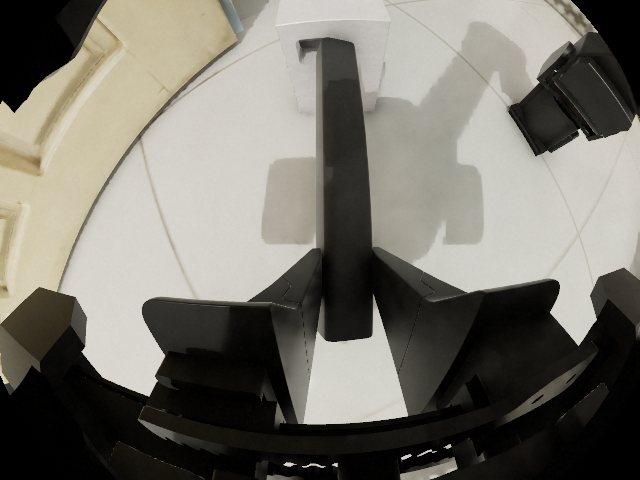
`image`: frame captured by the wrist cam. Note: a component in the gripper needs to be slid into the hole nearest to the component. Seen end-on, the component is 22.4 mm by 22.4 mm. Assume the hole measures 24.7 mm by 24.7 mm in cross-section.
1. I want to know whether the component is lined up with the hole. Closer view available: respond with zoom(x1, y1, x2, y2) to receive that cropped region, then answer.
zoom(270, 20, 410, 160)
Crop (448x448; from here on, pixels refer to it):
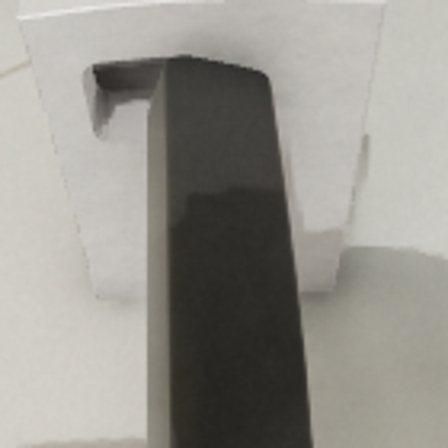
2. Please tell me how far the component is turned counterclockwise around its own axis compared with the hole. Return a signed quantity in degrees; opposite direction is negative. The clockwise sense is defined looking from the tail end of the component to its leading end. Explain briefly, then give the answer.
Across its leading end, its midline runs from [154, 89] to [258, 109]
Matched to the hole, that would run from [153, 101] to [260, 97]
So it's rolled about 18° clockwise
Answer: -18
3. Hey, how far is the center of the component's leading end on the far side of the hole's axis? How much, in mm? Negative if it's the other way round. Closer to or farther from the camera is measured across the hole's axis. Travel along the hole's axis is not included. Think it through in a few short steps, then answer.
Leading end at [207, 98], hole at [144, 100]
Gap along the axis ≈ 2.9 mm
Pushed straight in, it lands at [206, 90]
Its miss has a component of 7.4 px toward the camera
Scale that way ≈ 3.31 px/mm
Offset = 7.4 / 3.31 = 2.2 mm
Answer: -2.2
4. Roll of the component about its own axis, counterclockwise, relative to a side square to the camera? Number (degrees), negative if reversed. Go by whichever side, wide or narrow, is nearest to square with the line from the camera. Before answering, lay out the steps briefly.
Across its leading end, its midline runs from [154, 89] to [258, 109]
Square to the camera, that would run from [153, 101] to [260, 96]
So it's rolled about 19° clockwise
Answer: -19
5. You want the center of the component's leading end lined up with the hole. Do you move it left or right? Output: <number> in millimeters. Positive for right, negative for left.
-13.1
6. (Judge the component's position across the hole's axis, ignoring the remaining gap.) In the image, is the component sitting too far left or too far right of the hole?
Right
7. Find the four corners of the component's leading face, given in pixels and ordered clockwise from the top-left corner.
[167, 50], [275, 72], [241, 143], [143, 125]
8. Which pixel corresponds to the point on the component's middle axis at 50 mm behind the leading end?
[218, 267]
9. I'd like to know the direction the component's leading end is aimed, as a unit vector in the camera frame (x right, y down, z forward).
[-0.01, -0.99, 0.11]
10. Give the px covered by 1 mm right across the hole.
4.7
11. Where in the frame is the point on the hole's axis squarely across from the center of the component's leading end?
[145, 108]
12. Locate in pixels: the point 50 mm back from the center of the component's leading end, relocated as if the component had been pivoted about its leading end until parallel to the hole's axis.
[222, 270]
